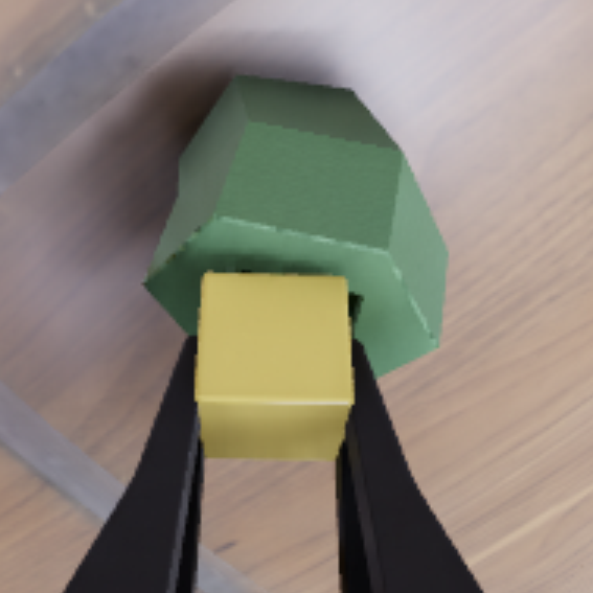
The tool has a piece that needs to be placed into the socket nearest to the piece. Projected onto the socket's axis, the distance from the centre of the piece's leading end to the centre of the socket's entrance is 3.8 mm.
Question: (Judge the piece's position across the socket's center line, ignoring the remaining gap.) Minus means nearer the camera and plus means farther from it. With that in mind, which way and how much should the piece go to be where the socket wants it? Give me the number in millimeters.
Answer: +7.2 mm

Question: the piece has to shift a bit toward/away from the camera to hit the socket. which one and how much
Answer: away, 7.2 mm

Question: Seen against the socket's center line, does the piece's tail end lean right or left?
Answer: Right

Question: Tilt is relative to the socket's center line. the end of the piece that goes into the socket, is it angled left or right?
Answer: left

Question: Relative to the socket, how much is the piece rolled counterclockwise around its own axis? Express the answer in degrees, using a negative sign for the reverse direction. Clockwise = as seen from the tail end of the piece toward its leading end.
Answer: 1

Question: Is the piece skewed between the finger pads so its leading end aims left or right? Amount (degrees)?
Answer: 0°

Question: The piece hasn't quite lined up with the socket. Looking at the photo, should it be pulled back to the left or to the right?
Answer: It should be pulled back to the right.
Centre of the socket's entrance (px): (288, 319)
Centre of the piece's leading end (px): (272, 311)
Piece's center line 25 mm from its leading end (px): (272, 427)
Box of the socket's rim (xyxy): [224, 265, 363, 365]
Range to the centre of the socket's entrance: 15.6 cm
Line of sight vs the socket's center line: 57°
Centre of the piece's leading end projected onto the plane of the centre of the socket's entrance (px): (276, 295)
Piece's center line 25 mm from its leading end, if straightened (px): (243, 424)
